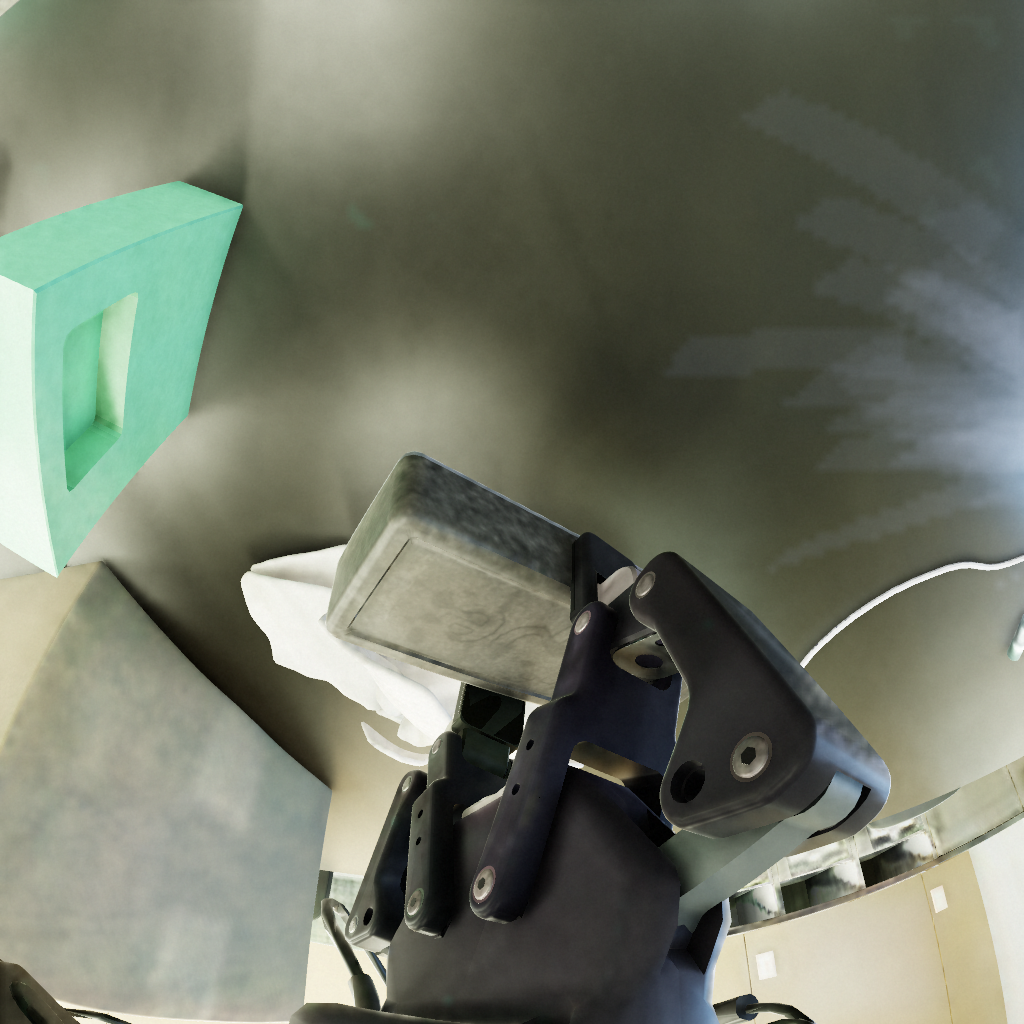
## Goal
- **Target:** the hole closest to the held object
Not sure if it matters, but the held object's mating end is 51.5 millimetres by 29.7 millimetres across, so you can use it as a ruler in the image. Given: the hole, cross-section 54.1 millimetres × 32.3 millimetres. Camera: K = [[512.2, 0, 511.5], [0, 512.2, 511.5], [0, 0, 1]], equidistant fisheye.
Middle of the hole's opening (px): [97, 394]
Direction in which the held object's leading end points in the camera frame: [-0.82, -0.42, -0.40]
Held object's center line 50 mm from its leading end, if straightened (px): [518, 604]
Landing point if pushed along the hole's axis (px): [85, 411]
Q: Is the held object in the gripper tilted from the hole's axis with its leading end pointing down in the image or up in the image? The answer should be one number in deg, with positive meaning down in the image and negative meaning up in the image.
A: -1
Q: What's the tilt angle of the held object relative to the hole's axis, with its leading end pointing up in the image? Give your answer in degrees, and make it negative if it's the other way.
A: 1
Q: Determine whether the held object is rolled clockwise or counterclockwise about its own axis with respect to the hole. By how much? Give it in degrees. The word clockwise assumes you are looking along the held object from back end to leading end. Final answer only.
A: Clockwise, 6°
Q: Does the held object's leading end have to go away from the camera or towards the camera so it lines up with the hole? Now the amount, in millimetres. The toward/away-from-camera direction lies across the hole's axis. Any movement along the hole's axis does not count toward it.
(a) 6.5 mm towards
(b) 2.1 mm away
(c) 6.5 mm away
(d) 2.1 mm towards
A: b
